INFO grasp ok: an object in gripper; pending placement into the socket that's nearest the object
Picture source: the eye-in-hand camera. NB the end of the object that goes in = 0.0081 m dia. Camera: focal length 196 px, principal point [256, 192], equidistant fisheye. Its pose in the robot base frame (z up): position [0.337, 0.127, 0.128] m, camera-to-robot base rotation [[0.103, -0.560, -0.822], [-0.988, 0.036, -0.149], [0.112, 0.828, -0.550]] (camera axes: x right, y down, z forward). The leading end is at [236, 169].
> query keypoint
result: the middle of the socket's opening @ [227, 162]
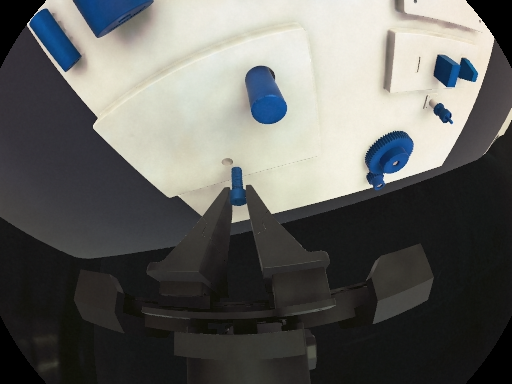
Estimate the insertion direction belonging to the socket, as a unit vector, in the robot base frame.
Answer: [0.00, 0.00, -1.00]
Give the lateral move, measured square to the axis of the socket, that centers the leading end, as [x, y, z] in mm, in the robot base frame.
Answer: [-2.7, 6.9, 0.0]
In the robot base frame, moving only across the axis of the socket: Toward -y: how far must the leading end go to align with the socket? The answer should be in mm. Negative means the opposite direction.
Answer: -6.9
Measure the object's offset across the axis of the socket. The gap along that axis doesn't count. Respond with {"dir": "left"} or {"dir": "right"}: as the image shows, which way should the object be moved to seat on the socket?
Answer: {"dir": "left"}
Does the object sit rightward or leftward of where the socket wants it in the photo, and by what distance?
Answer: Rightward, 7.0 mm
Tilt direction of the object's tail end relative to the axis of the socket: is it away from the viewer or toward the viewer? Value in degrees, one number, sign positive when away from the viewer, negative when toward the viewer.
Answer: 3
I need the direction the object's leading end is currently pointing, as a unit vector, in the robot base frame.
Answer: [0.06, 0.00, -1.00]
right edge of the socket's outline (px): [232, 161]
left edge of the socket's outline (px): [221, 162]
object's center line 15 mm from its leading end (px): [237, 186]
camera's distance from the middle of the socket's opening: 15.8 cm
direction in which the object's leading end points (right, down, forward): [-0.11, -0.86, 0.50]
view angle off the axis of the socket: 47 degrees
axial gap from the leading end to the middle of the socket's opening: 10.3 mm
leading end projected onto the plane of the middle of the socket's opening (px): [236, 159]
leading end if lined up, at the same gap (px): [227, 172]
